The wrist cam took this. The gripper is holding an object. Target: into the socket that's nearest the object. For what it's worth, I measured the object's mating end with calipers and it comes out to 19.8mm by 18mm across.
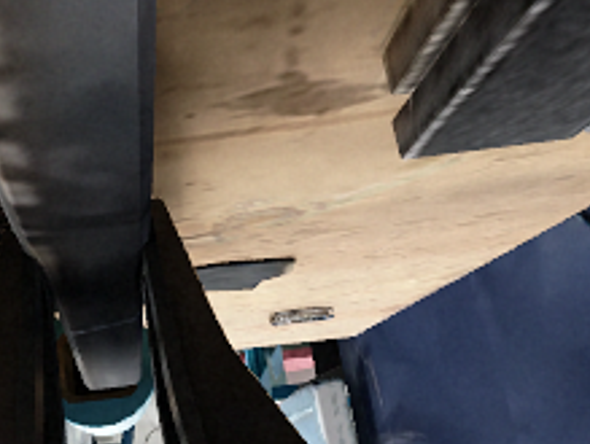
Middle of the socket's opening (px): (96, 364)
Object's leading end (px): (111, 363)
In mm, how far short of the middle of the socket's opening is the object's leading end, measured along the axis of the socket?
Hard to tell from nearly end-on: roughly 0 to 17 mm. A look from the side would settle it.
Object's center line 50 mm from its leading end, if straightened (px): (104, 333)
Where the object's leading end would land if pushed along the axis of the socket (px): (111, 365)
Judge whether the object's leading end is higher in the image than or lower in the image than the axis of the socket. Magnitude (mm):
Lower, 0.5 mm
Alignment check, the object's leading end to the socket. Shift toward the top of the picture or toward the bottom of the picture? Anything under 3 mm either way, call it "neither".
neither
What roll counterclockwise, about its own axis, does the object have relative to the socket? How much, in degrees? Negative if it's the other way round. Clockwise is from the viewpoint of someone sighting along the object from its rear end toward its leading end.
1
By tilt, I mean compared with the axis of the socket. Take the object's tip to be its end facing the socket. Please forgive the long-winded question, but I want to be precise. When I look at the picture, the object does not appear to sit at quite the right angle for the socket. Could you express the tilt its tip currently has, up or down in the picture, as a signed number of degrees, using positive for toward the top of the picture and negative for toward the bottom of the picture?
-6°
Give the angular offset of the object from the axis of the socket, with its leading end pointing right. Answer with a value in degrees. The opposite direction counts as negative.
1
